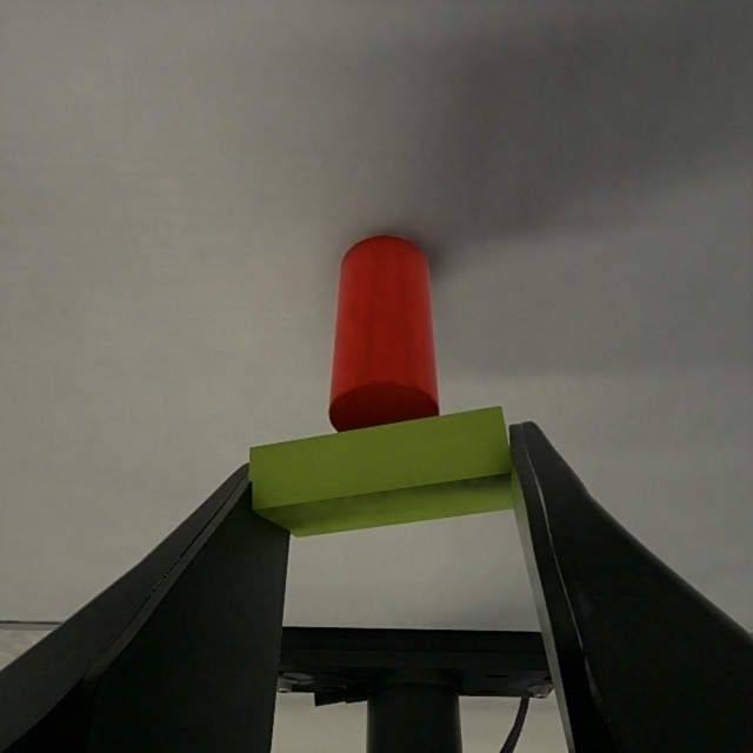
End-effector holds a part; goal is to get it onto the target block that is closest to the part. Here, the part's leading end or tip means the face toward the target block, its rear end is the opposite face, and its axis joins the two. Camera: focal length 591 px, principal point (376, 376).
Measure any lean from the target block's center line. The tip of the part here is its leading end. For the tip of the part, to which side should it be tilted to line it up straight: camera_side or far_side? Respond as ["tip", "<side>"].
["tip", "far_side"]

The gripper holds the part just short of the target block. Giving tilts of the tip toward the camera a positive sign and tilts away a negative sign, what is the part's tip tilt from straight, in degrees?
+13°

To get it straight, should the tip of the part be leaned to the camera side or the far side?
Lean it 13° to the far side.

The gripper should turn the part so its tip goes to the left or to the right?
So the tip goes to the right.

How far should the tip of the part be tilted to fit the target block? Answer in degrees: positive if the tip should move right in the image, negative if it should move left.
+4°

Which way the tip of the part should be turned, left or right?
It should be turned to the right.
